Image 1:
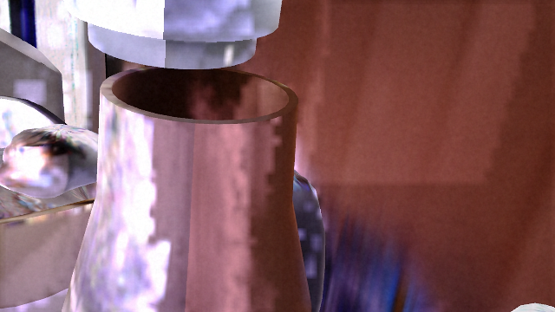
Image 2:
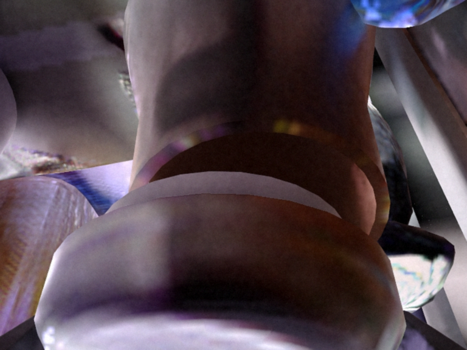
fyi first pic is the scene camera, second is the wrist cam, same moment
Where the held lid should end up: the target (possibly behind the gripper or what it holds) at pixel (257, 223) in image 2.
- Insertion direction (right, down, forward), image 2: [0.00, -0.69, 0.73]
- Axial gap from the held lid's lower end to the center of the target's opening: 18.1 mm
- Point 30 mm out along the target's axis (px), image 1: [206, 15]
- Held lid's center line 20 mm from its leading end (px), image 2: [221, 327]
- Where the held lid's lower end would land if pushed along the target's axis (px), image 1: [173, 83]
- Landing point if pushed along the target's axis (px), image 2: [224, 204]
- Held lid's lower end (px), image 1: [174, 40]
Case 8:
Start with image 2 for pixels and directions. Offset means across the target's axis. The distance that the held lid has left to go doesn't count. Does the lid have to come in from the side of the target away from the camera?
No
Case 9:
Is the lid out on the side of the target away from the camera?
No
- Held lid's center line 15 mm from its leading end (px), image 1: [176, 3]
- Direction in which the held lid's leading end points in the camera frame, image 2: [0.00, -0.75, 0.66]
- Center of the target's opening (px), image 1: [202, 89]
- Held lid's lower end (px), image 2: [223, 254]
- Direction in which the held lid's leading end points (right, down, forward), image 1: [-0.14, 0.87, 0.47]
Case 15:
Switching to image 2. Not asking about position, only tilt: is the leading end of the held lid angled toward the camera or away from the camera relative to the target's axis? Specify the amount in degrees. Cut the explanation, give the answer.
Toward, 5°
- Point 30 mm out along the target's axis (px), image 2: [261, 312]
